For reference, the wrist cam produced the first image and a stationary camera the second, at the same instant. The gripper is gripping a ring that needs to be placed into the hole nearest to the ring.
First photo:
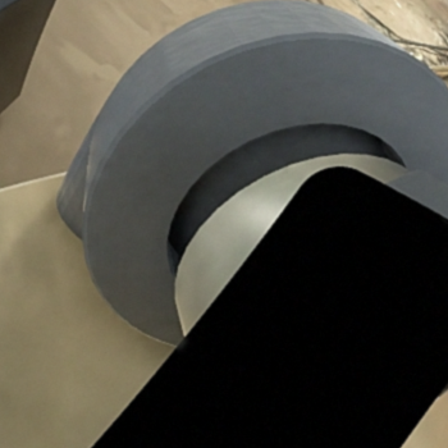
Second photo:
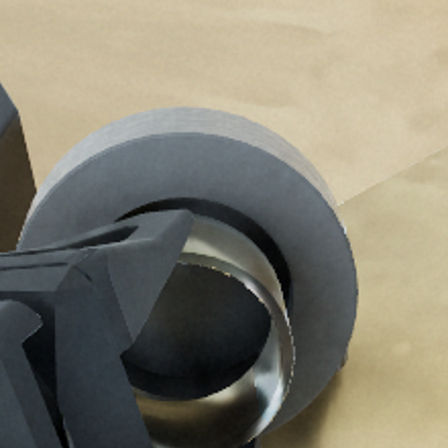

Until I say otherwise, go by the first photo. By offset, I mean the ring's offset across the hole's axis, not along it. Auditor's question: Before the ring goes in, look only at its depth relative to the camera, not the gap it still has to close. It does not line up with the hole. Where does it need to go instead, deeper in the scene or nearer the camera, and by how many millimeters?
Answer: Deeper in the scene, 2.5 mm
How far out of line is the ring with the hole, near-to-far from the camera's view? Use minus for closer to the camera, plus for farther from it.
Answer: -2.5 mm
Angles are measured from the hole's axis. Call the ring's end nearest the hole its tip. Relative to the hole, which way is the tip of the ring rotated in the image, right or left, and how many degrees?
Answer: Left, 2 degrees
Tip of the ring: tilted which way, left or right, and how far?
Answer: 2° to the left
